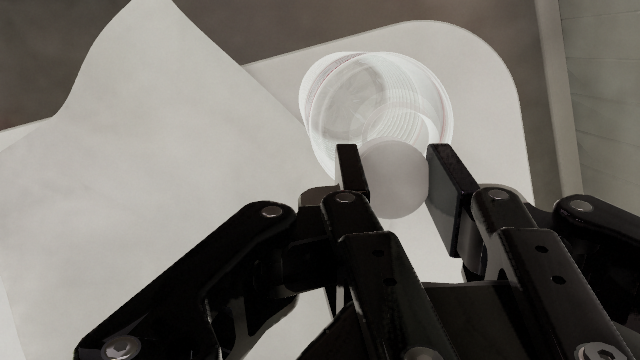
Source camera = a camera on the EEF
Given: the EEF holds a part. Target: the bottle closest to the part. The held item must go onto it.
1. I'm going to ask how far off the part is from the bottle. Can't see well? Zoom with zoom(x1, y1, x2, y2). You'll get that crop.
zoom(300, 80, 500, 280)
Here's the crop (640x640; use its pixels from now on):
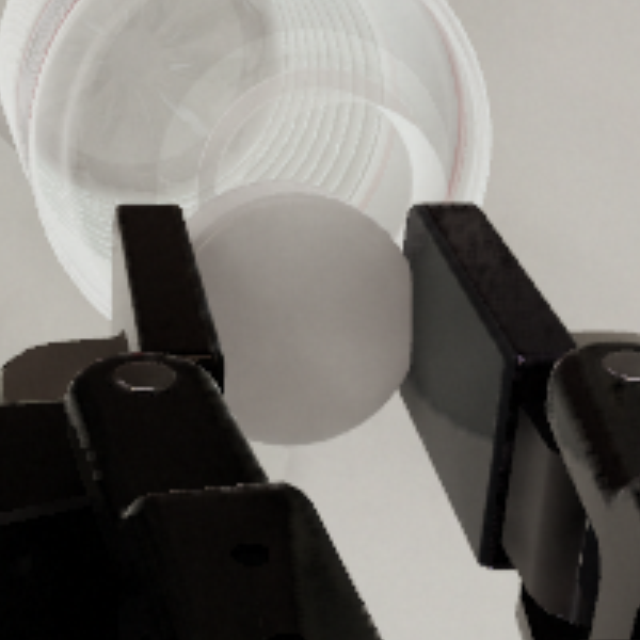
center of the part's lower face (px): [275, 303]
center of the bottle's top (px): [316, 189]
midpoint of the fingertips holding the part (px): [286, 285]
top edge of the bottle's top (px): [321, 67]
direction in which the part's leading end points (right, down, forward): [-0.03, -0.17, 0.99]
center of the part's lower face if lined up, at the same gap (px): [348, 213]
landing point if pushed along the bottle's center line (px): [248, 272]
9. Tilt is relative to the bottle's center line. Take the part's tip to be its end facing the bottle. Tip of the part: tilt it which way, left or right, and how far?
3.2° to the left
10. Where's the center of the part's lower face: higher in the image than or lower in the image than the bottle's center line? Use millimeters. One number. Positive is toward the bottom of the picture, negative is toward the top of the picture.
10
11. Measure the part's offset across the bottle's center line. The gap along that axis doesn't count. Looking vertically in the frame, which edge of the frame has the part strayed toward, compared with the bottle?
The bottom edge
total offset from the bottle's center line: 13 mm
